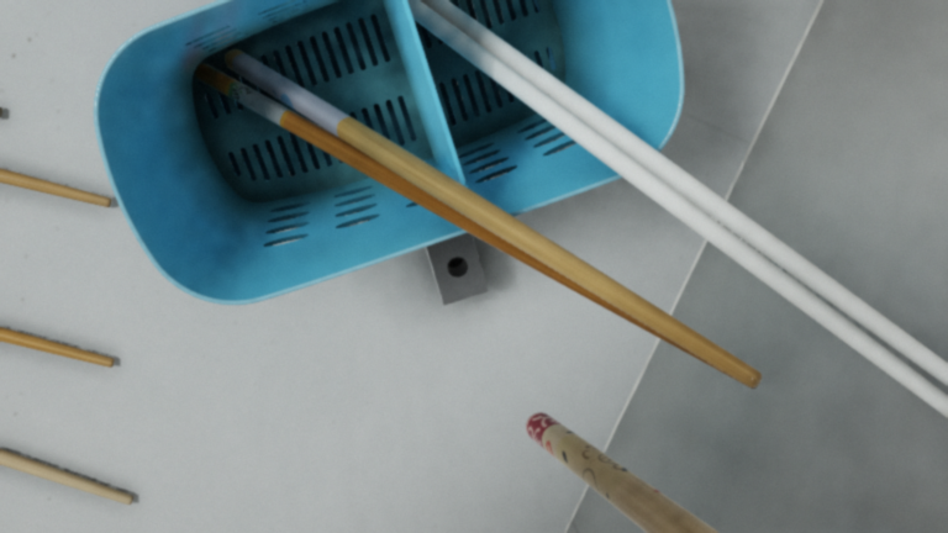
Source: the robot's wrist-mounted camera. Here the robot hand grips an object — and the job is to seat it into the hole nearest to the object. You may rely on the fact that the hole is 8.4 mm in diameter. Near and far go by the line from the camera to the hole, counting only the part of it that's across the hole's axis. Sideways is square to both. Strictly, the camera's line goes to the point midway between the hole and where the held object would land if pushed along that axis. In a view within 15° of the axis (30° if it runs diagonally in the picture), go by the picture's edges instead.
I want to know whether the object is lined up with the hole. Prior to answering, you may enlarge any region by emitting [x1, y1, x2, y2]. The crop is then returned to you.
[230, 153, 610, 533]
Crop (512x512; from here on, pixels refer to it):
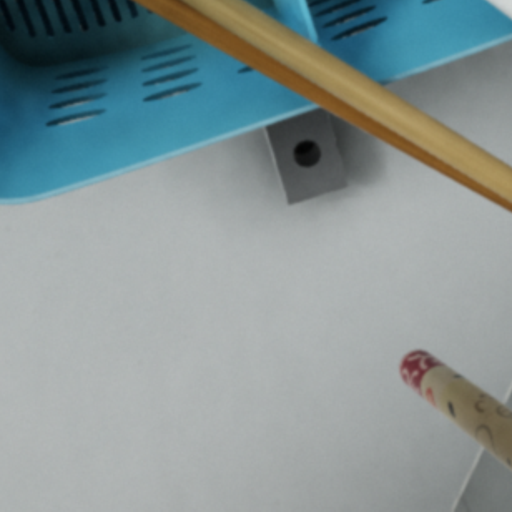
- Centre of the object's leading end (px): (415, 367)
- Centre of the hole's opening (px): (307, 153)
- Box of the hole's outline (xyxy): [293, 140, 320, 167]
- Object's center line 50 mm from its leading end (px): (507, 436)
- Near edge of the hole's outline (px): (301, 141)
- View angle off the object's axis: 20.1 degrees
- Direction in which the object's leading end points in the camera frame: [-0.21, -0.05, 0.98]
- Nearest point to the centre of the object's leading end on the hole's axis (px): (404, 354)
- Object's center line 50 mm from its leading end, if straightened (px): (481, 499)
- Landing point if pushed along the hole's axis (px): (314, 162)

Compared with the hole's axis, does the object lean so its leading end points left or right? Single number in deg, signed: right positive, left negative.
-9.0

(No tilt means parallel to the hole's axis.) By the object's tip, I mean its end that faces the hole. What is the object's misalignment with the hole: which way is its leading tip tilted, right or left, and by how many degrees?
Left, 9.0 degrees

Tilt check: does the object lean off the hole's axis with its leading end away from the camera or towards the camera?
Away

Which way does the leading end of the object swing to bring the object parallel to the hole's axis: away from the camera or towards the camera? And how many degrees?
Towards, 8.3 degrees

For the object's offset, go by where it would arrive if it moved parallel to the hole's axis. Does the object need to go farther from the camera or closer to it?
Closer to the camera, by 3.4 mm.

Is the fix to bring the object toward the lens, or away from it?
Toward the lens, 3.4 mm.
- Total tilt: 12.2 degrees
